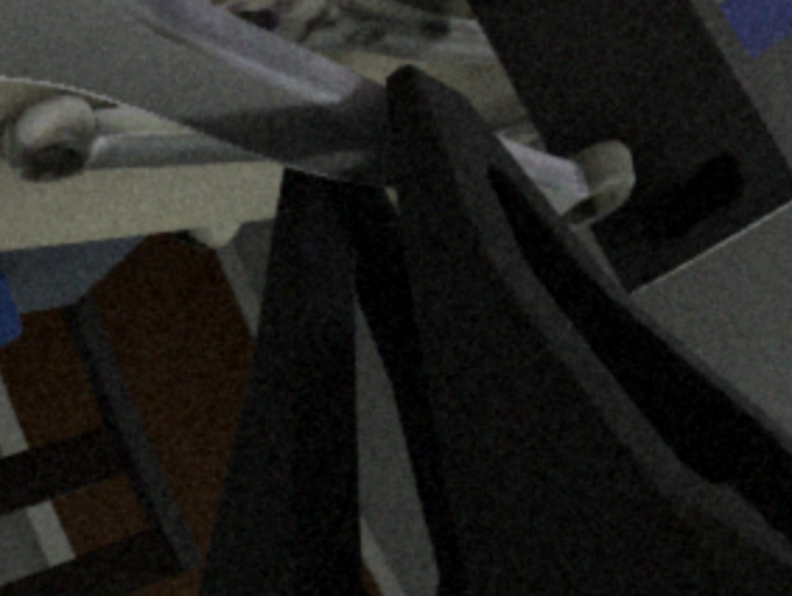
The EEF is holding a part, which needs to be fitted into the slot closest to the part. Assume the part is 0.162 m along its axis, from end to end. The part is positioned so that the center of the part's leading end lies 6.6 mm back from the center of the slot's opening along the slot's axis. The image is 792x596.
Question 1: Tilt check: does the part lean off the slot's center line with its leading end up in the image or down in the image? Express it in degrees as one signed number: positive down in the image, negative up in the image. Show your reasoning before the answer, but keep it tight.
Leading end at (600,199)
50 mm back along its center line: (483,154)
If it were straight, that would be at (467,230)
The difference has a component of 69.9 px up in the image
At about 6.45 px/mm, that's 69.9 / 6.45 = 10.8 mm
Its back end leans asin(10.8 / 50) = 12° that way, so its leading end points down in the image
Answer: +12
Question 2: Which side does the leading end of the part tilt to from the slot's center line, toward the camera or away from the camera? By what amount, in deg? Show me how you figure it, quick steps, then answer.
Leading end at (600,199)
50 mm back along its center line: (483,154)
If it were straight, that would be at (467,230)
The difference has a component of 29.4 px toward the camera
At about 5.46 px/mm, that's 29.4 / 5.46 = 5.4 mm
Its back end leans asin(5.4 / 50) = 6° that way, so its leading end points away from the camera
Answer: away, 6°
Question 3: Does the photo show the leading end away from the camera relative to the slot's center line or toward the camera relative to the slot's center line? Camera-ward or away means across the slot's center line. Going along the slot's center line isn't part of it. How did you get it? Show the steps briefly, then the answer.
Leading end at (600,199), slot at (689,199)
Gap along the axis ≈ 6.6 mm
Pushed straight in, it lands at (613,196)
Its miss has a component of 72.7 px away from the camera
Scale that way ≈ 4.52 px/mm
Offset = 72.7 / 4.52 = 16.1 mm
Answer: away
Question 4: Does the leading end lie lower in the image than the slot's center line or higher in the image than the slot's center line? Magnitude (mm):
higher, 4.6 mm
